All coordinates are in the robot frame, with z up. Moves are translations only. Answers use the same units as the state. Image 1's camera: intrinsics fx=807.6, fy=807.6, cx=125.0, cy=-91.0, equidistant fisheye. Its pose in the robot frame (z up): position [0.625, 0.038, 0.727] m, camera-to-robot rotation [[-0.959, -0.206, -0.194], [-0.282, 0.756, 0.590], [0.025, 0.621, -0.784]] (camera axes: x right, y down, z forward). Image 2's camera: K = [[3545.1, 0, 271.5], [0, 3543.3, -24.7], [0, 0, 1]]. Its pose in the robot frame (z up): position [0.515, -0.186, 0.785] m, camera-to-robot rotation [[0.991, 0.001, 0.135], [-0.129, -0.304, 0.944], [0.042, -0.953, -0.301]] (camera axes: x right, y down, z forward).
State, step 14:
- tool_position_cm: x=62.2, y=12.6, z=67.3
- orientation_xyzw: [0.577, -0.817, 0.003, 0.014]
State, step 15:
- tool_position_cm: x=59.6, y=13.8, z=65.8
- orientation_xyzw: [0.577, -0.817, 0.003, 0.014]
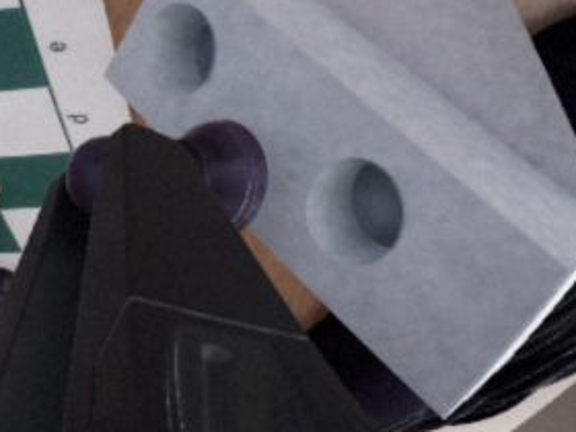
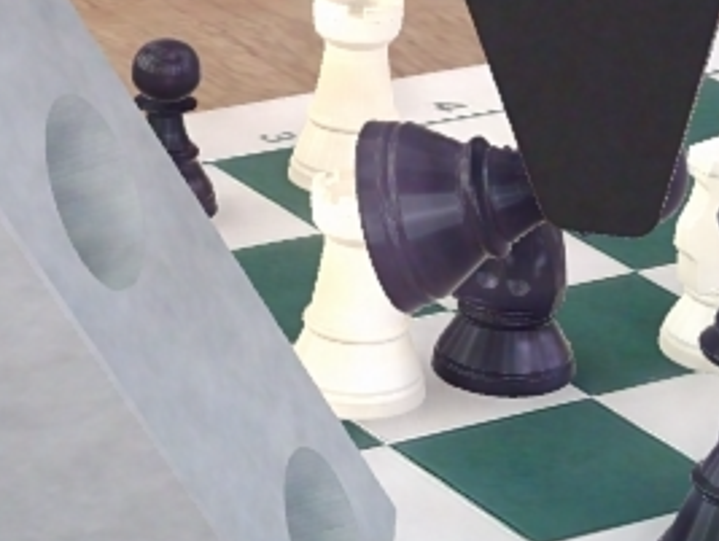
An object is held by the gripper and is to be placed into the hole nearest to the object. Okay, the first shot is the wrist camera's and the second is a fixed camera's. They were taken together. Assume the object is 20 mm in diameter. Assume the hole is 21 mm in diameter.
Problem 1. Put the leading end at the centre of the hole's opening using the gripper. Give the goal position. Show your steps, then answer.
Now at x=59.6, y=13.8, z=65.8
Move by x=-2.9, y=0.6, z=0.1
x: 59.6 - 2.9 = 56.7
y: 13.8 + 0.6 = 14.4
z: 65.8 + 0.1 = 65.9
Final answer: x=56.7, y=14.4, z=65.9
